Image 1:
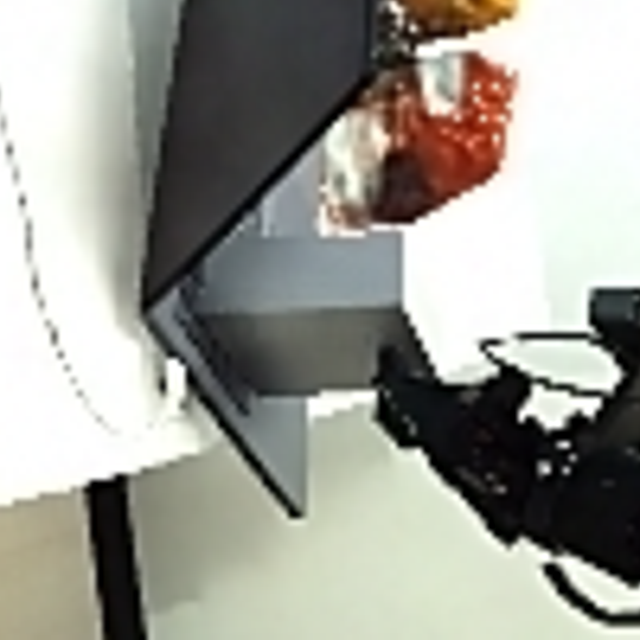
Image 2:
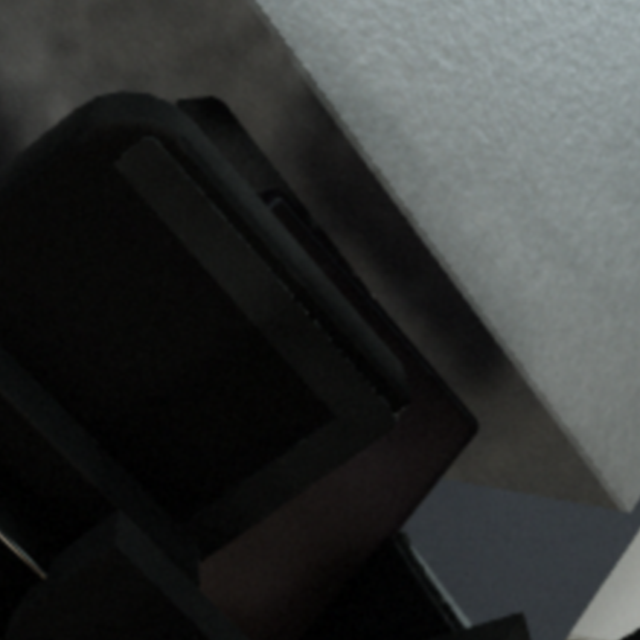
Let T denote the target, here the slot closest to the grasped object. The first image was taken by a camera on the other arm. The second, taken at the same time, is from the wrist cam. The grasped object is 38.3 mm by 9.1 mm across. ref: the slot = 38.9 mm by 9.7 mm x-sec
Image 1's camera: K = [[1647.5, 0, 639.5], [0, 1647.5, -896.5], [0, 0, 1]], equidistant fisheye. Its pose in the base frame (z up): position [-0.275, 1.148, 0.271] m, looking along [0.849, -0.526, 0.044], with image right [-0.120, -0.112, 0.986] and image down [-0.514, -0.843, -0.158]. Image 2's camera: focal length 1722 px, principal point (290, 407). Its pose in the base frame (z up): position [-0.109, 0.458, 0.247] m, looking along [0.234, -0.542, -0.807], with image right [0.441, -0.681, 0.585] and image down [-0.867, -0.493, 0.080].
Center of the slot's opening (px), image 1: (381, 351)
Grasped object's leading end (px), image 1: (401, 364)
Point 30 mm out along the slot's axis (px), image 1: (380, 404)
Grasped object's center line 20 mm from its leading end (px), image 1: (399, 399)
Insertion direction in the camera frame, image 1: [-0.09, -0.32, 0.94]
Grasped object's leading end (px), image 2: (368, 308)
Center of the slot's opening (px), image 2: (295, 228)
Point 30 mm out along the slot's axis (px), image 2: (133, 425)
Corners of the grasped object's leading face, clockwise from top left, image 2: (242, 185), (281, 181), (489, 426), (445, 421)
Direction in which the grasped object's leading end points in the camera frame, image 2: [0.62, -0.73, 0.29]
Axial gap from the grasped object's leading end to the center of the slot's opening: 3.1 mm
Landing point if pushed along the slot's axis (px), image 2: (383, 288)
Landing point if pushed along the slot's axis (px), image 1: (401, 359)
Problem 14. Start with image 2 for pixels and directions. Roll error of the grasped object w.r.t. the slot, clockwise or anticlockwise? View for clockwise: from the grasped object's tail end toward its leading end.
Anticlockwise
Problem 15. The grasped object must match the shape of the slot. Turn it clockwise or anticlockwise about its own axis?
Clockwise
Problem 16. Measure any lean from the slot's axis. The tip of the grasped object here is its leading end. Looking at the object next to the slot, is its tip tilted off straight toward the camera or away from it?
Its tip is tilted off toward the camera.
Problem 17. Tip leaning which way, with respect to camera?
Toward the camera.
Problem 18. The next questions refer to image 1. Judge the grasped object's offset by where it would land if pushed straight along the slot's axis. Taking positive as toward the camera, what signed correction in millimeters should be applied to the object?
+7.3 mm
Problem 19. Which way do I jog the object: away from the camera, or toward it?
toward
